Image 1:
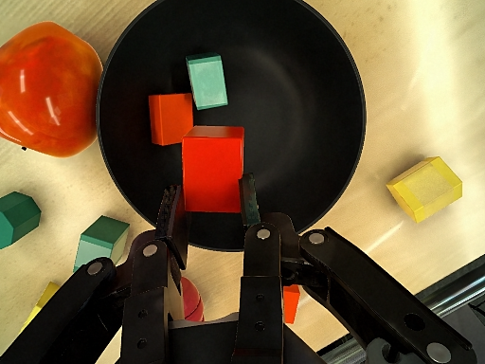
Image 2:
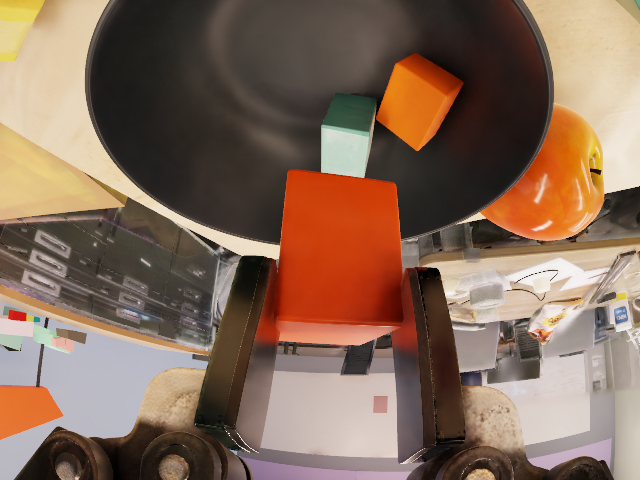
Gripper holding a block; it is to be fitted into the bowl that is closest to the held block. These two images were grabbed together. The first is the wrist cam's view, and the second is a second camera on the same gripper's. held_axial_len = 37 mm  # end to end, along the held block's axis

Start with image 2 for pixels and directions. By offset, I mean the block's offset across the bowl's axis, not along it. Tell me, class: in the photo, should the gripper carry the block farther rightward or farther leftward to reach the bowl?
It should carry it farther leftward.
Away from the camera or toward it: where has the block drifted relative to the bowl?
Toward it
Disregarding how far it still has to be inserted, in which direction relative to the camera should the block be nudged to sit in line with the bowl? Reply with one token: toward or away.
away
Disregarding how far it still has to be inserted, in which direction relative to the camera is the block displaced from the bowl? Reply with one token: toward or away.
toward
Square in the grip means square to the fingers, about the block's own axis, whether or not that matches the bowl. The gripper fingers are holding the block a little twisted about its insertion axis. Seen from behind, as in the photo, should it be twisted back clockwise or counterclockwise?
Counterclockwise
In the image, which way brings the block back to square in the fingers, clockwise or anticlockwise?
anticlockwise
